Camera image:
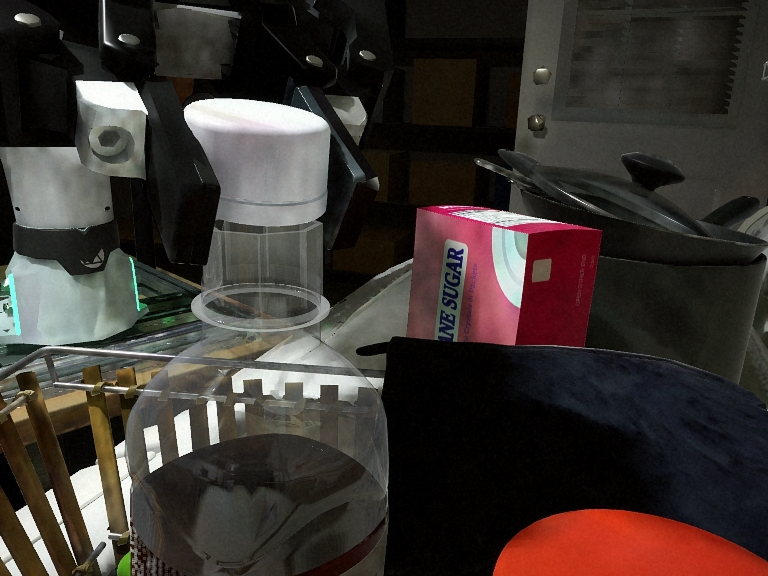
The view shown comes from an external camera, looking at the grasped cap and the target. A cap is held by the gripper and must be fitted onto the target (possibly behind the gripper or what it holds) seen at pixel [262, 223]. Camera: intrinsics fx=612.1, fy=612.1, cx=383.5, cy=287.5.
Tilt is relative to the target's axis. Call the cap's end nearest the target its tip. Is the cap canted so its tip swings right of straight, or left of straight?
Left

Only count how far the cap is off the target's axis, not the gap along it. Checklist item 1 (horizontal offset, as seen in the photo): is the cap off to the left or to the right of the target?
Left

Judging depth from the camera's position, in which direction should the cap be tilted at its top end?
Away from the camera's position

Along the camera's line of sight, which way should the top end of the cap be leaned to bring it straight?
Away from the camera

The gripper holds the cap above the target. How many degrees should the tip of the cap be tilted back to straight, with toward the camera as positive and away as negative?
+11°

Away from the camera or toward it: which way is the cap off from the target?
away
